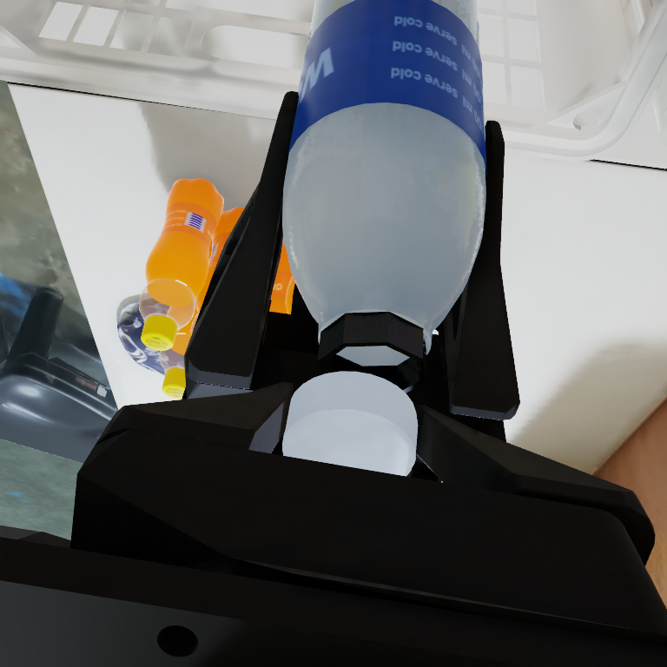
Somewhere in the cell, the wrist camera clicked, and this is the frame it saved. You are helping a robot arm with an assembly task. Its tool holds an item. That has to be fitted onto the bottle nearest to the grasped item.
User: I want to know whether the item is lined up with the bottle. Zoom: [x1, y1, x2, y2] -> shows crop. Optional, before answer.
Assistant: [240, 250, 520, 530]
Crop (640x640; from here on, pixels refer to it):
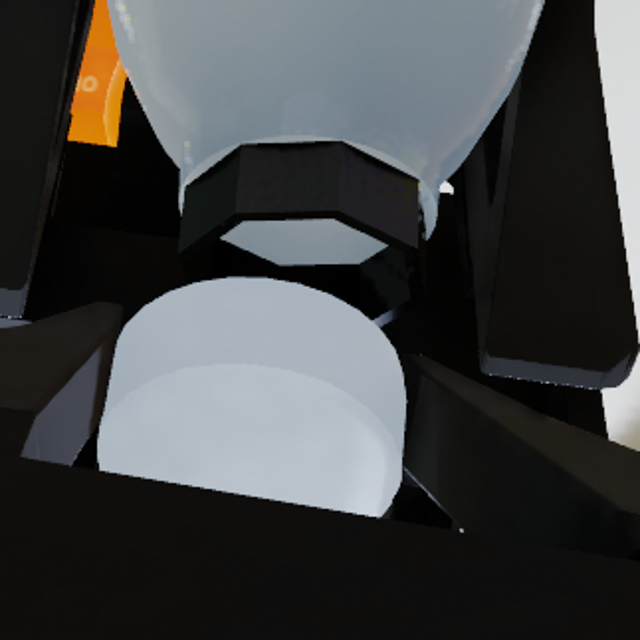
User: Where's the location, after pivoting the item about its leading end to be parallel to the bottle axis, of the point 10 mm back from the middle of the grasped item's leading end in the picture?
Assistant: (248, 470)
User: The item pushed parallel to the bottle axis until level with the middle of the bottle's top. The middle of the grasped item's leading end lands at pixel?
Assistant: (261, 325)
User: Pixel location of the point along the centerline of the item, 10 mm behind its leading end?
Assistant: (248, 458)
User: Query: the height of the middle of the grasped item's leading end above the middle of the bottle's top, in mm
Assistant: 6.2 mm
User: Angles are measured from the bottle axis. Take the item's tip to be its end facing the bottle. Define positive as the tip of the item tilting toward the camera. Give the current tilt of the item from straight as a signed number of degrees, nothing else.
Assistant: -13
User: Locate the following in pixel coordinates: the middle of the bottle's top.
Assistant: (301, 279)
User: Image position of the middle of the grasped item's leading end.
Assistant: (256, 379)
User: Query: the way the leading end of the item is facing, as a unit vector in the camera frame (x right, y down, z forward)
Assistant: [0.09, -0.68, 0.73]
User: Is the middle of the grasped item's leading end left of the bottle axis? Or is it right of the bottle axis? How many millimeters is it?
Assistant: Left, 3.6 mm
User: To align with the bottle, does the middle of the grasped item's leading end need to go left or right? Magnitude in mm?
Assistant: Right, 3.6 mm
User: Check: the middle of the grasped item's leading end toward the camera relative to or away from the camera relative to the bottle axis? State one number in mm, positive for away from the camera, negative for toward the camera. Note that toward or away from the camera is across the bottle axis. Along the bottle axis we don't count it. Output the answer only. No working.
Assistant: 9.9
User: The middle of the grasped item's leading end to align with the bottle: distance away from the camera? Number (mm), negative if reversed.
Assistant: -9.9
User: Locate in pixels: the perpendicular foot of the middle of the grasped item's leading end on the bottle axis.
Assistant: (297, 334)
